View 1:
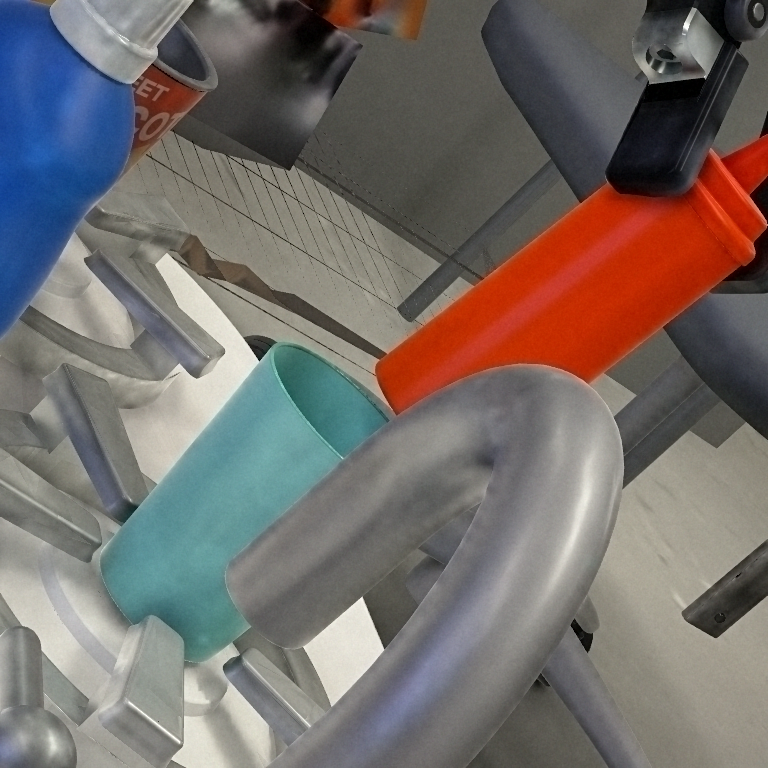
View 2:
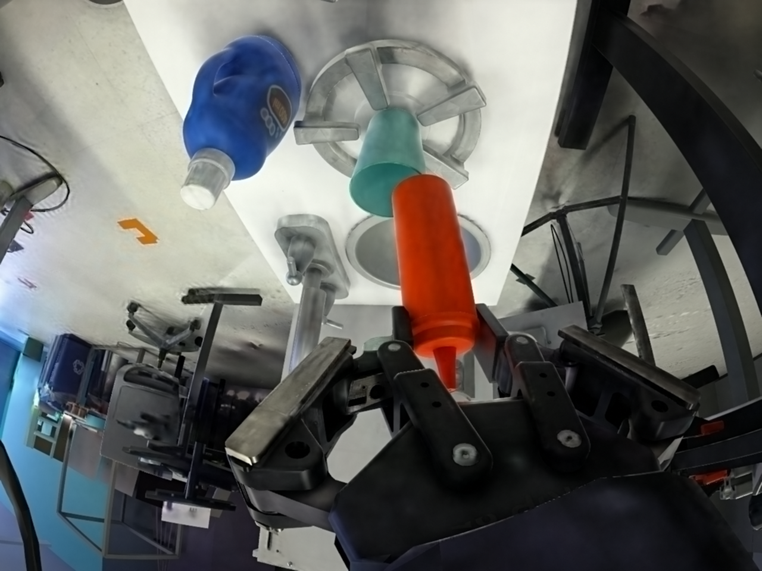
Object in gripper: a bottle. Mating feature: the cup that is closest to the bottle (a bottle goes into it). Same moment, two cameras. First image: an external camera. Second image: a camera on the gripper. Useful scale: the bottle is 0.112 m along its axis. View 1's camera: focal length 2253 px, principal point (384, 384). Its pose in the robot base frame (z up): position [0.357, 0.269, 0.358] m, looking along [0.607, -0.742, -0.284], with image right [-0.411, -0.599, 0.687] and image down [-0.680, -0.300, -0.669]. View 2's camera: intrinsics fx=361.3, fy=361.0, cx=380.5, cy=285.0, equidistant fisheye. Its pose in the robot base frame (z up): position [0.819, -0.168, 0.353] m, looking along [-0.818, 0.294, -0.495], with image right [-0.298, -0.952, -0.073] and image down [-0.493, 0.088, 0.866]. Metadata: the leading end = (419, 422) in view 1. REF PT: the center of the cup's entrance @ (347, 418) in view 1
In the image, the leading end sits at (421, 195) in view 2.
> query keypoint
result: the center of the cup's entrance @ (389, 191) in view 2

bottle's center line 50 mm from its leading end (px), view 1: (585, 293)
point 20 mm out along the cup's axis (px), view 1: (407, 360)
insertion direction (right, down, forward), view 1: [-0.69, 0.67, 0.28]
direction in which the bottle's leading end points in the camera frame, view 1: [-0.77, 0.60, 0.22]
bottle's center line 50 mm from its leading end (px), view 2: (433, 267)
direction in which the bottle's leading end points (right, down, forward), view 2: [-0.05, -0.87, 0.49]
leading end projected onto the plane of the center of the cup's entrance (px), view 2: (421, 186)
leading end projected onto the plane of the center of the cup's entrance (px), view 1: (398, 442)
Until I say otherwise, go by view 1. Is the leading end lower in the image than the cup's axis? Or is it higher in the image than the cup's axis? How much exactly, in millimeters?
lower, 12 mm
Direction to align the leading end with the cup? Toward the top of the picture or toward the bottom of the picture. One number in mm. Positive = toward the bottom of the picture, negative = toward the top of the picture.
-12
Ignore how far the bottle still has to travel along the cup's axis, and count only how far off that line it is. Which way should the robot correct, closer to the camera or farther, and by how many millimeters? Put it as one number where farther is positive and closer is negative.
-16 mm
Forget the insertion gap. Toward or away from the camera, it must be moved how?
Toward the camera
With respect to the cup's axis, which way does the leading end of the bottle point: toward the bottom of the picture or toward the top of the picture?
up
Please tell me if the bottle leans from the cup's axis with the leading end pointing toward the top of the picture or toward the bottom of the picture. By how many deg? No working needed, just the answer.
up, 6°
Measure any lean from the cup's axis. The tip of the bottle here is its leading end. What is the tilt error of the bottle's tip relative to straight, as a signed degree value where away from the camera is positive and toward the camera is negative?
-4°
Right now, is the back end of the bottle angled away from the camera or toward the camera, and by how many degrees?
Away from the camera, 4 degrees
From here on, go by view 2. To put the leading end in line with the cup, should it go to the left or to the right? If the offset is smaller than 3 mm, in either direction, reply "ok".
left
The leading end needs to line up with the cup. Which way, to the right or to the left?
left
